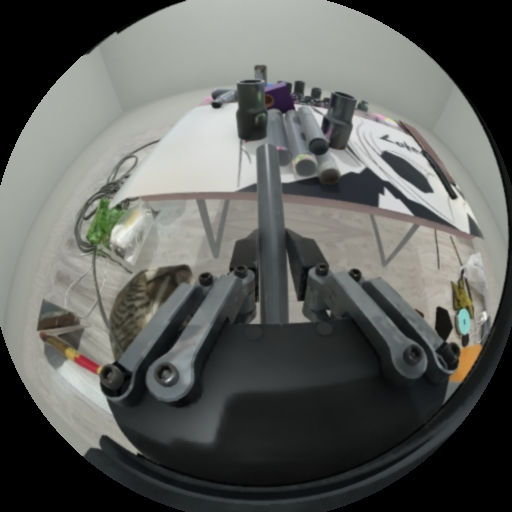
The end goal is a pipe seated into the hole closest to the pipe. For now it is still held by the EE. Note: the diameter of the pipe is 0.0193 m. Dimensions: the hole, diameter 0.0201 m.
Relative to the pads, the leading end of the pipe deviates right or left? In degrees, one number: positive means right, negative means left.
0
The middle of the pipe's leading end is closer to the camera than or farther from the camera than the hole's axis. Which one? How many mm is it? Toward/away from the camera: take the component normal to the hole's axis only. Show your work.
Leading end at [266, 151], hole at [265, 101]
Gap along the axis ≈ 159.1 mm
Pushed straight in, it lands at [266, 101]
Its miss has a component of 0.6 px farther from the camera
Scale that way ≈ 0.55 px/mm
Offset = 0.6 / 0.55 = 1.1 mm
Answer: 1.1 mm farther
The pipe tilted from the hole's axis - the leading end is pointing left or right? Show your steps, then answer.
Leading end at [266, 151]
50 mm back along its center line: [270, 198]
If it were straight, that would be at [266, 188]
The difference has a component of 3.3 px right
At about 1.37 px/mm, that's 3.3 / 1.37 = 2.4 mm
Its back end leans asin(2.4 / 50) = 3° that way, so its leading end points left
Answer: left
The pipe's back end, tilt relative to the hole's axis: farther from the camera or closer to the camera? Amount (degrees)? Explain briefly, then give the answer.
Leading end at [266, 151]
50 mm back along its center line: [270, 198]
If it were straight, that would be at [266, 188]
The difference has a component of 11.6 px farther from the camera
At about 0.95 px/mm, that's 11.6 / 0.95 = 12.2 mm
Its back end leans asin(12.2 / 50) = 14° that way, so its leading end points closer to the camera
Answer: 14° farther
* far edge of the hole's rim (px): [266, 106]
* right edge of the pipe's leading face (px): [277, 150]
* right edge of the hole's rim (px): [272, 101]
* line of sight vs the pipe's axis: 46°
